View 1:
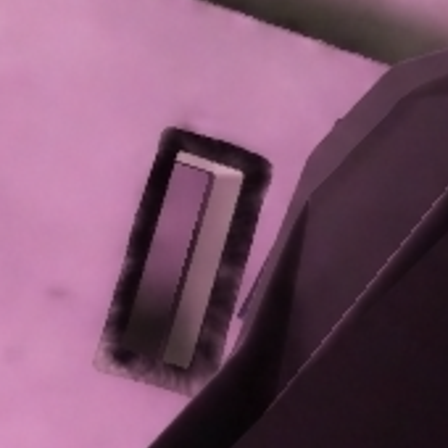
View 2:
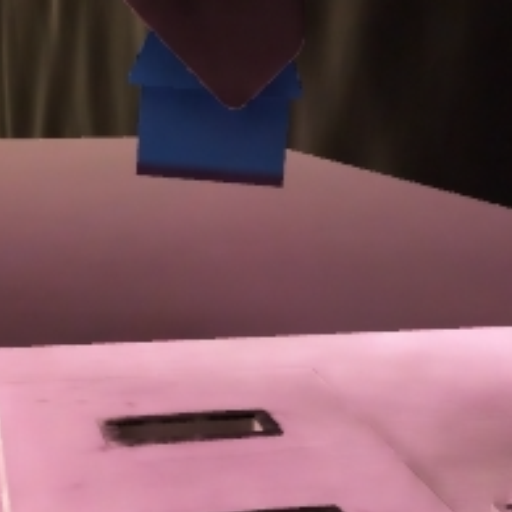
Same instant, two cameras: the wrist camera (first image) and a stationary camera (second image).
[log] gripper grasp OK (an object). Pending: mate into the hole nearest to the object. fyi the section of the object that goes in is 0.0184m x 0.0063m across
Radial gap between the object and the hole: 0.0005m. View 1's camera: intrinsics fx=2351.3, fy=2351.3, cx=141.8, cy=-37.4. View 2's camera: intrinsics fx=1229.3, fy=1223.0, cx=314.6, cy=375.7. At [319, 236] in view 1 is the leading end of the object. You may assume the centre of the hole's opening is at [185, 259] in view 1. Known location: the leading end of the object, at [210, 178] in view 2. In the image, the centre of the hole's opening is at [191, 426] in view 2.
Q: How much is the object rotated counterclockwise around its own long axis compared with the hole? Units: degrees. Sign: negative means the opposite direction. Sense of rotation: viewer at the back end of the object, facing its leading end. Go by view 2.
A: -13.0

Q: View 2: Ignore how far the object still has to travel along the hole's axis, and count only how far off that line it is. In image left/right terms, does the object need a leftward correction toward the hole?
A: Yes

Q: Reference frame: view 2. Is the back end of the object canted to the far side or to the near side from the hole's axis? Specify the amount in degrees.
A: 1.2° to the far side

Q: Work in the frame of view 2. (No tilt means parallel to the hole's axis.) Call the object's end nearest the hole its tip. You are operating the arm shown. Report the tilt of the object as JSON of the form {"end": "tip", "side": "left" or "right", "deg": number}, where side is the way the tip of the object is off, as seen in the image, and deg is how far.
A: {"end": "tip", "side": "left", "deg": 3.5}

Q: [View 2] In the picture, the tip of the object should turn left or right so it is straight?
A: right

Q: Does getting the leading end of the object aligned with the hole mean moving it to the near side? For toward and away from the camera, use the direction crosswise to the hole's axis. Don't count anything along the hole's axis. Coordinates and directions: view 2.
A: yes
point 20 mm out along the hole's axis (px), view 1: [261, 265]
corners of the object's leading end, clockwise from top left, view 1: [337, 118], [399, 157], [300, 356], [236, 317]
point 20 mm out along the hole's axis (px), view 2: [191, 281]
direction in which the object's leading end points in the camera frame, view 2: [-0.09, 0.96, 0.26]
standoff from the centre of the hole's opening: 33.2 mm
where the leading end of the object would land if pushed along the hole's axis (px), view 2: [208, 423]
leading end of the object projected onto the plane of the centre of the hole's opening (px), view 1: [184, 230]
